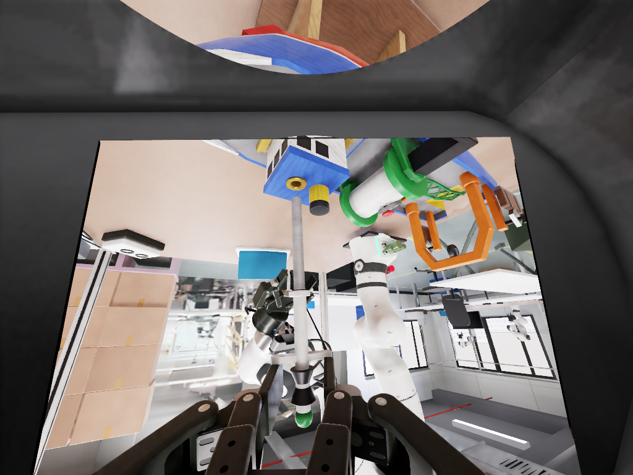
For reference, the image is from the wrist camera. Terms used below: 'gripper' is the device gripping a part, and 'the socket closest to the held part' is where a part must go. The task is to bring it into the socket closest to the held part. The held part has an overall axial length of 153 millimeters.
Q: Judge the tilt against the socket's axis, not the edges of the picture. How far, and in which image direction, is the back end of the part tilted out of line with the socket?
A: 2.3° to the right
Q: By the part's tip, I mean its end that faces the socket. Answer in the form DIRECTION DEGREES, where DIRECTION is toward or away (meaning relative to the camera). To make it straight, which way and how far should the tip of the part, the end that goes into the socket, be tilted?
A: away 7.1
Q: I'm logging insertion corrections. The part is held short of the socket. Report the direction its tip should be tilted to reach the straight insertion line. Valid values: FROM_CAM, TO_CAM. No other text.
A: FROM_CAM
